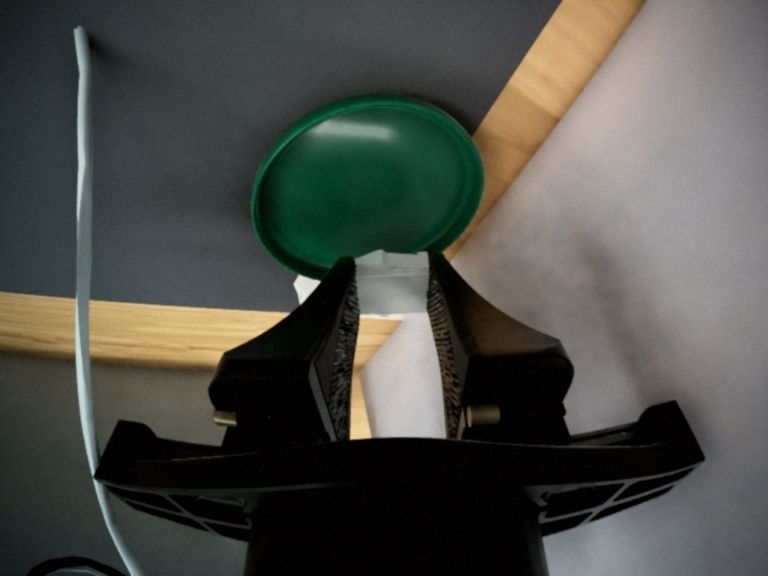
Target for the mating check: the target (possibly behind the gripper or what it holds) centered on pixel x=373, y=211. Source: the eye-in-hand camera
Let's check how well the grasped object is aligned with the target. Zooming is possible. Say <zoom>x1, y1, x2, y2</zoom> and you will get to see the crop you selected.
<zoom>200, 0, 580, 380</zoom>
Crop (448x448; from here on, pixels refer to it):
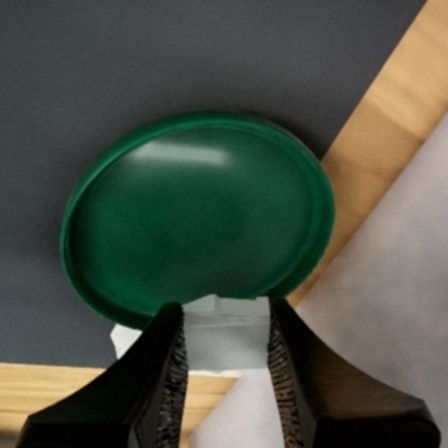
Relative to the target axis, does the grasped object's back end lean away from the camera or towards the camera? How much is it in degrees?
8° towards
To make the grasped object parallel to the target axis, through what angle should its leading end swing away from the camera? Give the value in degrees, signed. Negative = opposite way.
-8
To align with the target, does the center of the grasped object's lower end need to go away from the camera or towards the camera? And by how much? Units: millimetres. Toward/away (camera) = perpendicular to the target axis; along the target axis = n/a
19.1 mm towards
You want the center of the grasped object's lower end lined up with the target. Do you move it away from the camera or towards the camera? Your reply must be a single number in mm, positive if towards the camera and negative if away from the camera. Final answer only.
19.1
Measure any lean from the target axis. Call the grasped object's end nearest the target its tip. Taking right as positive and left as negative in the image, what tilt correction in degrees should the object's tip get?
-11°
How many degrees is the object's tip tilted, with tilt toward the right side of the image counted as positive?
11°
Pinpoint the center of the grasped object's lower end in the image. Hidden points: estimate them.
(225, 326)
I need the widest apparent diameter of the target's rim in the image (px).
271
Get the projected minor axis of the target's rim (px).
198
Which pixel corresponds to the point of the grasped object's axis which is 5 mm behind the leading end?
(225, 338)
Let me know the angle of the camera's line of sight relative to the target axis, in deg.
44
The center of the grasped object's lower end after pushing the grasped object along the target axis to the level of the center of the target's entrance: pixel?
(213, 288)
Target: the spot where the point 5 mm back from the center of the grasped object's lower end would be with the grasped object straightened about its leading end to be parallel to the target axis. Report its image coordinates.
(229, 339)
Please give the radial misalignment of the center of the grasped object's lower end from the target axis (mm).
19.1
